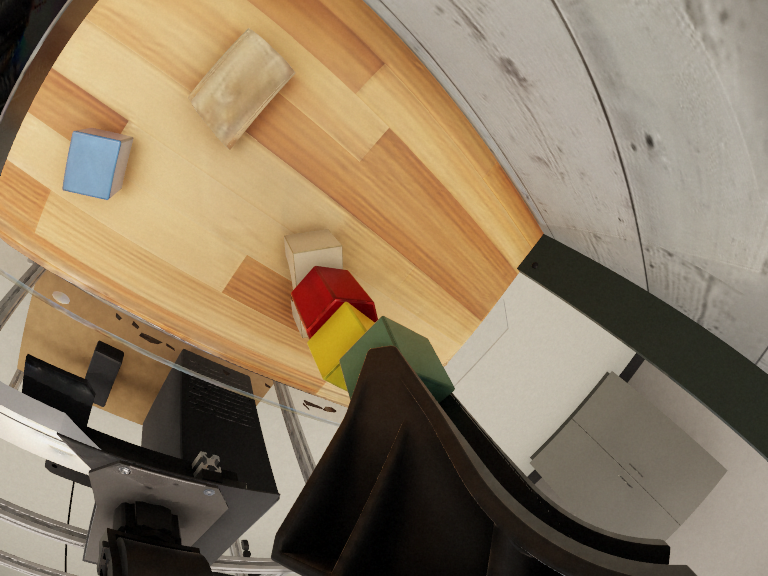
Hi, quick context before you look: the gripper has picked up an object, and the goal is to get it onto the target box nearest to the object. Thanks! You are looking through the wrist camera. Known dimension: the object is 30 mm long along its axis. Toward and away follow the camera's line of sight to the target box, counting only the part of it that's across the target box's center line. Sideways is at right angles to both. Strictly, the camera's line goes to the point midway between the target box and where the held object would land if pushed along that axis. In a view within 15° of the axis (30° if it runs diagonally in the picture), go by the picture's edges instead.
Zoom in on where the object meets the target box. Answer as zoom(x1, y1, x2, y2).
zoom(260, 220, 480, 440)
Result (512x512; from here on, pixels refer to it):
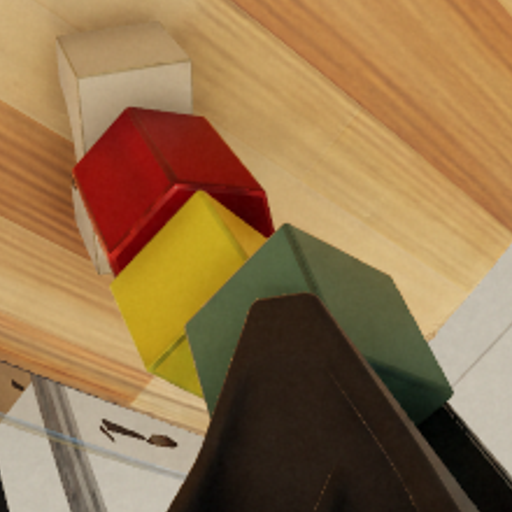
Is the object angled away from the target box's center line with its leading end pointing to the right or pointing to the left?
right
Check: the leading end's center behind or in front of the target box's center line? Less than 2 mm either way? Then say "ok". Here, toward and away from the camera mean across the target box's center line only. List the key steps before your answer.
Leading end at [289, 299], target box at [246, 349]
Gap along the axis ≈ 4.5 mm
Pushed straight on, it lands at [278, 285]
Its miss has a component of 36.1 px toward the viewer
Scale that way ≈ 3.61 px/mm
Offset = 36.1 / 3.61 = 10.0 mm
Final answer: in front
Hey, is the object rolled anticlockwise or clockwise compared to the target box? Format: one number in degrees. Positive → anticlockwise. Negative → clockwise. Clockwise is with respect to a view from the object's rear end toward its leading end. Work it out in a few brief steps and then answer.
Across its leading end, its midline runs from [239, 347] to [341, 247]
Matched to the target box, that would run from [231, 343] to [349, 252]
So it's rolled about 9° anticlockwise
Final answer: 9
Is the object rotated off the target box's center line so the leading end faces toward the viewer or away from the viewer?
toward
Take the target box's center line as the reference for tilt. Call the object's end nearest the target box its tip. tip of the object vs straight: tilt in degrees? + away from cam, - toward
-3°
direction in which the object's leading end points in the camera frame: [-0.29, -0.58, 0.76]
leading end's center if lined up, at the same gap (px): [255, 364]
